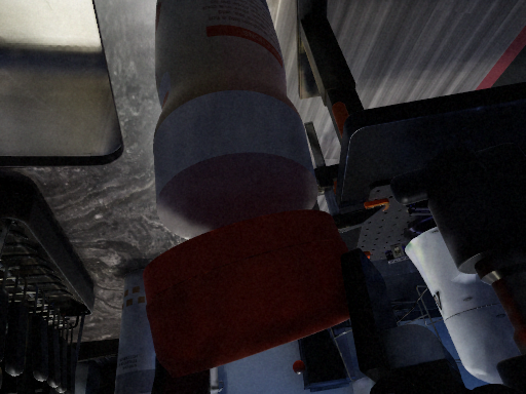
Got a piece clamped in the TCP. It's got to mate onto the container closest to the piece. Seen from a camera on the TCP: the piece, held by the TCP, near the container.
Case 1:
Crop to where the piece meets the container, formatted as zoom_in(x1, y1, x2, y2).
zoom_in(90, 90, 380, 380)
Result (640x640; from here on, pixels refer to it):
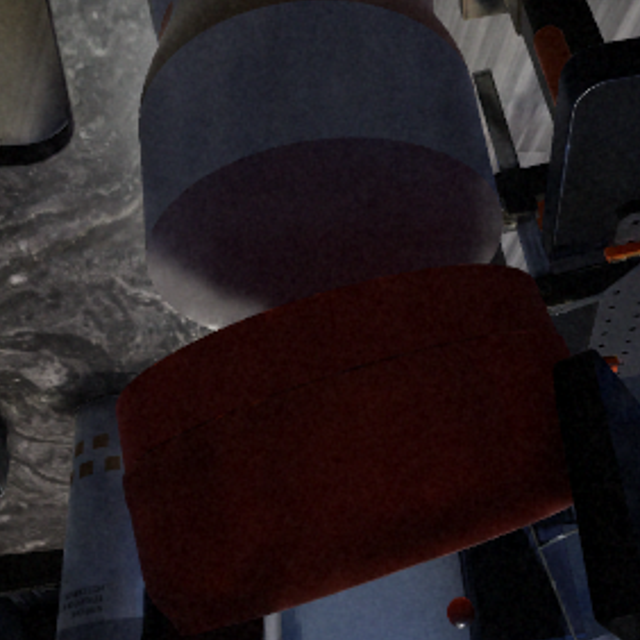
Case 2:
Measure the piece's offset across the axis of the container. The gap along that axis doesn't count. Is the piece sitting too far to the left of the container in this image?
Yes
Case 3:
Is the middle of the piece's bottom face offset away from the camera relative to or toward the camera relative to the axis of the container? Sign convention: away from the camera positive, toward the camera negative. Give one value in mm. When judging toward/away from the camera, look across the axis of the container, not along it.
-0.2
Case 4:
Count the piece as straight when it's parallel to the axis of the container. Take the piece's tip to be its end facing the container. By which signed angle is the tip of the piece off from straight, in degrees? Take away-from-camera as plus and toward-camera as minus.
-13.2°
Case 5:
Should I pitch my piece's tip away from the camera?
Yes.
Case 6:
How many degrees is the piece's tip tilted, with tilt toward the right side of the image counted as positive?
-9.4°
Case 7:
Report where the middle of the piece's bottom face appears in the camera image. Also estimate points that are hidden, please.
[334, 353]
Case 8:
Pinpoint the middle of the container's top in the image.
[329, 260]
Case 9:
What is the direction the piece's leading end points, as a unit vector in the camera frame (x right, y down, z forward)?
[-0.30, -0.89, 0.35]
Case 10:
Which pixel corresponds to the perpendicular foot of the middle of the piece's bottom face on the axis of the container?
[341, 352]
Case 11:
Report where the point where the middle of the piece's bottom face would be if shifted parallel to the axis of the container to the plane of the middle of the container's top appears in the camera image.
[322, 260]
